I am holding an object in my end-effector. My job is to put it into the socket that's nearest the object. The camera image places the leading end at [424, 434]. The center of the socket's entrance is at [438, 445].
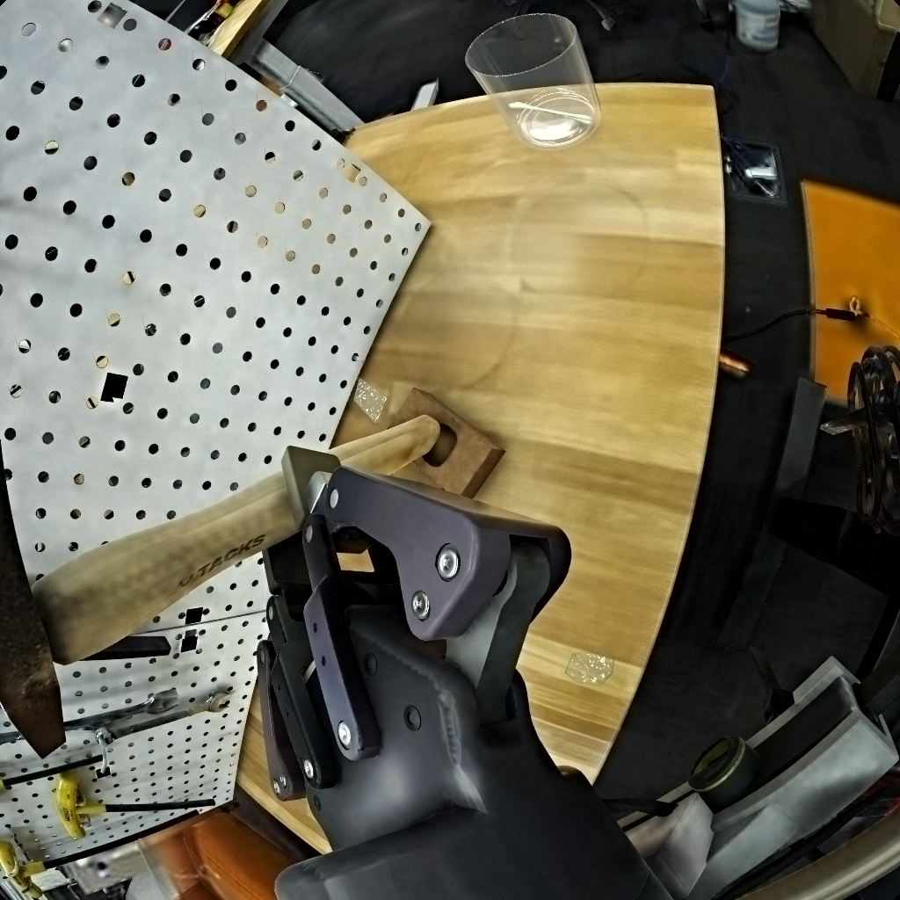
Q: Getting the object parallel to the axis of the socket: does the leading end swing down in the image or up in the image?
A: Down

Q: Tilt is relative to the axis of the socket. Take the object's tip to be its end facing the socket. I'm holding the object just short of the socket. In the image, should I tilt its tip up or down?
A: Down
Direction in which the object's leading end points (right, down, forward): [0.28, -0.19, 0.94]

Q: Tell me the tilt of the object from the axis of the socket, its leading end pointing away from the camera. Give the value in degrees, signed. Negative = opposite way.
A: 14

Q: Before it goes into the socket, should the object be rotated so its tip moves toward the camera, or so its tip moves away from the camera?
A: It should be rotated so its tip moves toward the camera.
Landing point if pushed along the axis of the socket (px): [433, 436]

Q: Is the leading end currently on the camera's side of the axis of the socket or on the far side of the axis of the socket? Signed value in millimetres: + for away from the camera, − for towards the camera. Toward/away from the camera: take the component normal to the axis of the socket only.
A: 5.7

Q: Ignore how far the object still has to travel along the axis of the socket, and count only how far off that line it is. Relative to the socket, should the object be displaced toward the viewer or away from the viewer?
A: Toward the viewer
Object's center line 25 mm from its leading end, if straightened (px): [403, 430]
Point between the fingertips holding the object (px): [298, 492]
